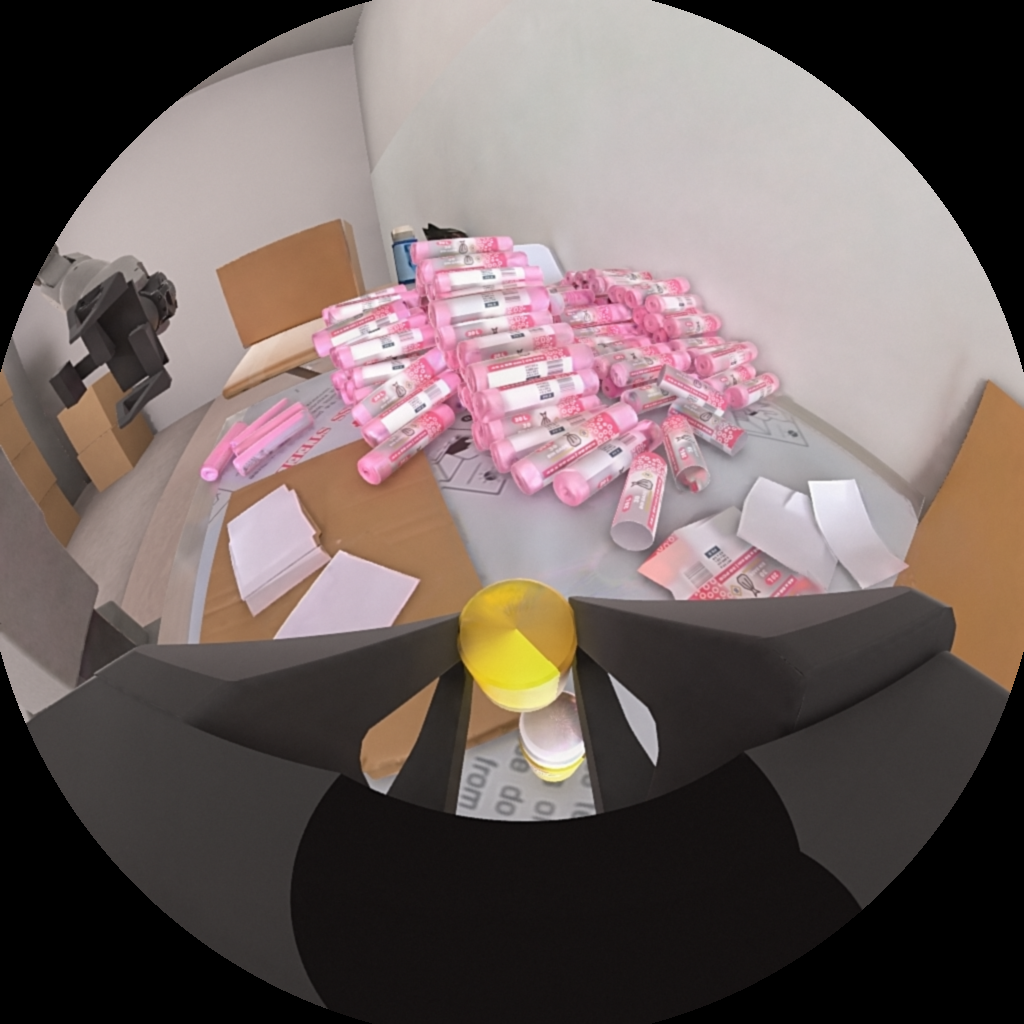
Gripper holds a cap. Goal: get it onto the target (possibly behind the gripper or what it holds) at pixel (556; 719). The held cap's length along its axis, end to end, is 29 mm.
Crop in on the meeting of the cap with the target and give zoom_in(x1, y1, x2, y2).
zoom_in(450, 590, 690, 830)
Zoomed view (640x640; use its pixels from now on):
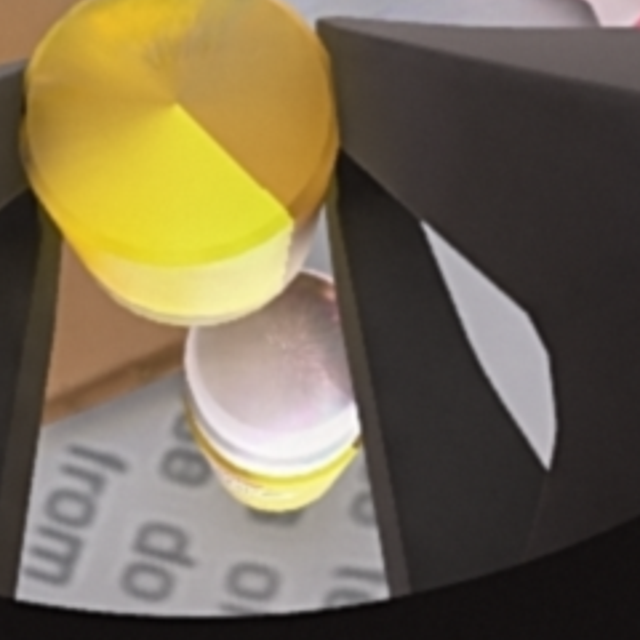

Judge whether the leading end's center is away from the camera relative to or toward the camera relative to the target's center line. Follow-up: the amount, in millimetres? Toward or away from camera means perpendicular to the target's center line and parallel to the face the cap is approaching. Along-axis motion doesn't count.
15.4 mm away

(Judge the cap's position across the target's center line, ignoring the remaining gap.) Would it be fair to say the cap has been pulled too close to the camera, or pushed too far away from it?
pushed

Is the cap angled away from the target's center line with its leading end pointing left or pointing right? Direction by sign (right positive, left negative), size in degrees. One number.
-1.1

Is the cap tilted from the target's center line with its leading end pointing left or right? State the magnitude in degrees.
1.1° left

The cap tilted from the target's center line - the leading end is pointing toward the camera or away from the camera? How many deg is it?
5.1° away

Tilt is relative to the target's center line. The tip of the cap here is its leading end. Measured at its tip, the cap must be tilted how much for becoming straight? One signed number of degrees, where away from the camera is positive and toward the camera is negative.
-5.1°

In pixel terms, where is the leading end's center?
x=193, y=206

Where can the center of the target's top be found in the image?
x=283, y=346

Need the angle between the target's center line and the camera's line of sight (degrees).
12.8

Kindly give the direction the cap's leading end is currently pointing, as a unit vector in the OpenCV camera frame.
[0.07, 0.65, 0.76]

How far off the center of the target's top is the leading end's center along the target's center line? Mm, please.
Hard to tell when looking along the axis: roughly 0 to 6 mm. A side view would help.

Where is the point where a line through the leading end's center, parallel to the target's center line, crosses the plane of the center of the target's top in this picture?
x=196, y=219

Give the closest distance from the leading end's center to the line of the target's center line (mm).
17.1
